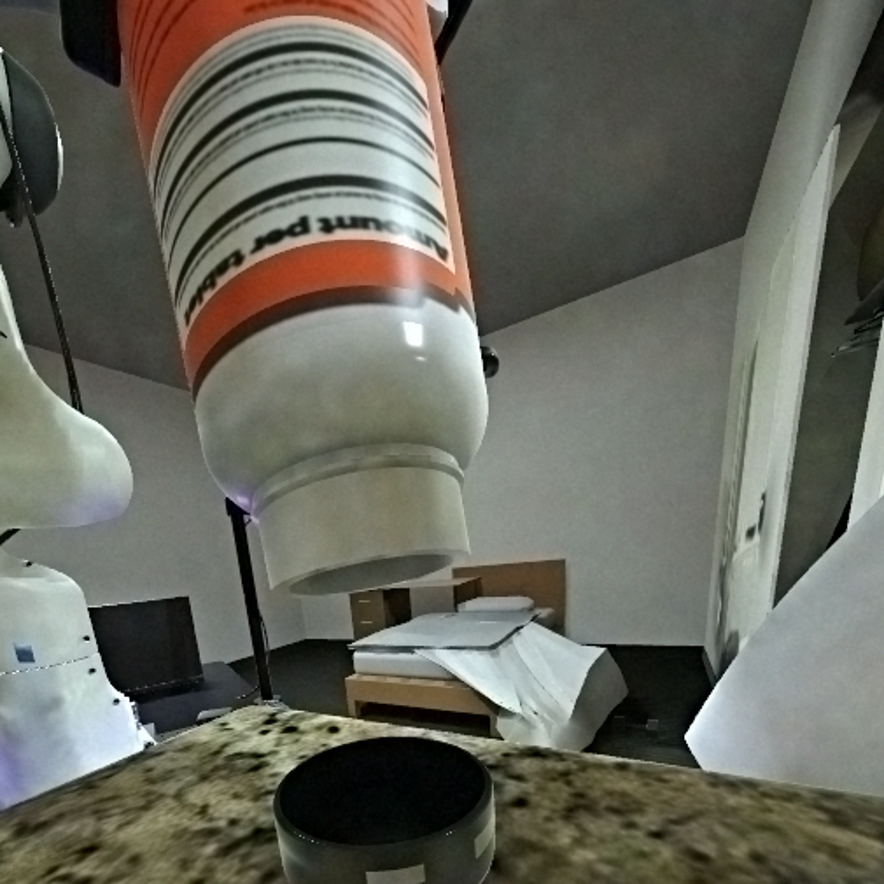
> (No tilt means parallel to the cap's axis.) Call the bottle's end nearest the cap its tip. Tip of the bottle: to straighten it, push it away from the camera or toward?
Away

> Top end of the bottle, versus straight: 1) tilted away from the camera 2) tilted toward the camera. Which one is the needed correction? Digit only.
2

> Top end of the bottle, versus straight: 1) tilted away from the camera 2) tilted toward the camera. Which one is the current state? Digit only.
1

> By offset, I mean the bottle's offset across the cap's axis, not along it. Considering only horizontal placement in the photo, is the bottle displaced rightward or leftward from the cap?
It's displaced rightward.

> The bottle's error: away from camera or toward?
Away from the camera.

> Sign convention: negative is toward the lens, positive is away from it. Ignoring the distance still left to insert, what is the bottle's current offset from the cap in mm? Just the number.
10

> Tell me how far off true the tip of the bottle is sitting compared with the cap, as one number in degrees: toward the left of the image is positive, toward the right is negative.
-4°

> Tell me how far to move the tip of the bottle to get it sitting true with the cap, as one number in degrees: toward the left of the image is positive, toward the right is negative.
4°

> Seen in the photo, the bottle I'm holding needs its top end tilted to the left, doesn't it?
No
